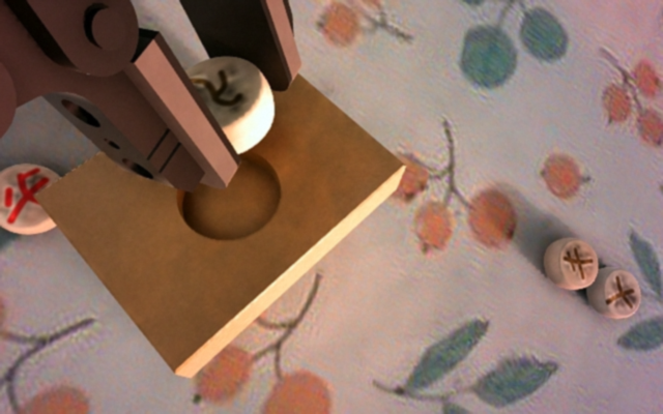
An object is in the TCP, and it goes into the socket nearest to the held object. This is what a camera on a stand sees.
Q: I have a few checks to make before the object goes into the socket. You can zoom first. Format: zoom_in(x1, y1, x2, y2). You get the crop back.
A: zoom_in(60, 0, 350, 290)
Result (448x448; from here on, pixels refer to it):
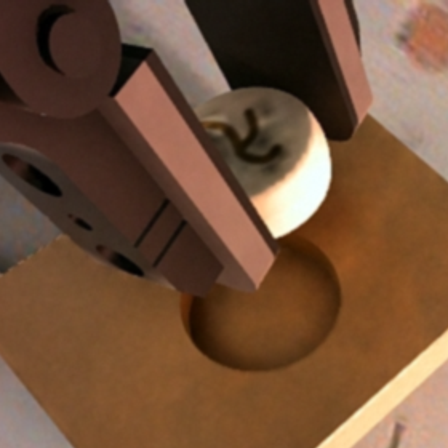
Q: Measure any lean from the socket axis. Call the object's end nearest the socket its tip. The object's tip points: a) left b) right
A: b
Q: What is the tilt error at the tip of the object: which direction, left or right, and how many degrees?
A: Right, 9°
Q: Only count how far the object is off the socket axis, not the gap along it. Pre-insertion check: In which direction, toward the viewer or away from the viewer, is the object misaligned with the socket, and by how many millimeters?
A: Away from the viewer, 10.9 mm
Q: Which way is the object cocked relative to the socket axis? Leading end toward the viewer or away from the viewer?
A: toward
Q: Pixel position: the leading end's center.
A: [260, 186]
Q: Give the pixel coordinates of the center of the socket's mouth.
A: [261, 297]
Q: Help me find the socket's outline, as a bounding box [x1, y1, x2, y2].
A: [180, 229, 341, 371]
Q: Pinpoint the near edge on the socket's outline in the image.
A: [282, 367]
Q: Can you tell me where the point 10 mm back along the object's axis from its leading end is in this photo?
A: [236, 141]
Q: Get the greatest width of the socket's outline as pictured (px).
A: 162
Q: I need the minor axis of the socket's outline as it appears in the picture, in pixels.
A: 140
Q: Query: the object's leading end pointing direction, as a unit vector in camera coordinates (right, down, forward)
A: [0.14, 0.48, 0.87]
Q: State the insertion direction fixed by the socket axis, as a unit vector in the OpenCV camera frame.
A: [-0.05, 0.41, 0.91]
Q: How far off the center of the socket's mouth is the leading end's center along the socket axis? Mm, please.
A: 14.9 mm
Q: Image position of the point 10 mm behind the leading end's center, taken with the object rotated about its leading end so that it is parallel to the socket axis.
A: [249, 145]
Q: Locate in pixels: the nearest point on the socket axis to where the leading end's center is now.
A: [245, 252]
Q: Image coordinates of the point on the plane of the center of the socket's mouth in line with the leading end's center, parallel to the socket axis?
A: [273, 236]
